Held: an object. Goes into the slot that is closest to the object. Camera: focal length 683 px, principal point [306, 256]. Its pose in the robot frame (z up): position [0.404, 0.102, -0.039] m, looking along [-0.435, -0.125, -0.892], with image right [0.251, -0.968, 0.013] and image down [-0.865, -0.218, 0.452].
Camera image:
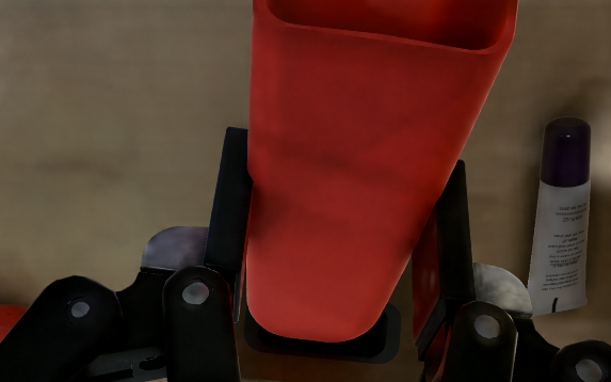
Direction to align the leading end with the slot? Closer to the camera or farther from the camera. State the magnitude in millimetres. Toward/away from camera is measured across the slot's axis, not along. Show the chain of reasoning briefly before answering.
Leading end at [308, 320], slot at [323, 325]
Gap along the axis ≈ 4.7 mm
Pushed straight in, it lands at [307, 327]
Its miss has a component of 6.5 px closer to the camera
Scale that way ≈ 2.95 px/mm
Offset = 6.5 / 2.95 = 2.2 mm
Answer: farther, 2.2 mm
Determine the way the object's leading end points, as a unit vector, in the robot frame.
[-0.87, -0.12, -0.48]
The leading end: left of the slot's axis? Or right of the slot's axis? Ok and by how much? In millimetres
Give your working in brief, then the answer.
Leading end at [308, 320], slot at [323, 325]
Gap along the axis ≈ 4.7 mm
Pushed straight in, it lands at [307, 327]
Its miss has a component of 15.8 px left
Scale that way ≈ 3.37 px/mm
Offset = 15.8 / 3.37 = 4.7 mm
Answer: left, 4.7 mm
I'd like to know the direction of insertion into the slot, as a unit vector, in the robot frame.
[-0.87, -0.12, -0.48]
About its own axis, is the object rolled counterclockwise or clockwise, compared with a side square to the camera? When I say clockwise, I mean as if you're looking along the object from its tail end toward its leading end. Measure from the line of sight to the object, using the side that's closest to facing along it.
counterclockwise
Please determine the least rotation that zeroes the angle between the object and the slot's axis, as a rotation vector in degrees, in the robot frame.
[0, 0, 0]
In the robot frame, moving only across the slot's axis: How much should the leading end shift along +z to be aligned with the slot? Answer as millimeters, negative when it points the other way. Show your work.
Move right ≈ 4.7 mm, along [0.05, -0.99, 0.16]
Move farther from the camera ≈ 2.2 mm, along [0.49, -0.11, -0.86]
z: 4.7 × 0.16 + 2.2 × -0.86 = -1.1 mm
Answer: -1.1
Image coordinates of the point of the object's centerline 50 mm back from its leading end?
[333, 214]
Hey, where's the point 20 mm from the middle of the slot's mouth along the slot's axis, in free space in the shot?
[333, 290]
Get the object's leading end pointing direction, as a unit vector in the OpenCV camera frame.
[-0.11, 0.56, 0.82]
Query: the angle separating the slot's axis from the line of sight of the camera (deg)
30 degrees
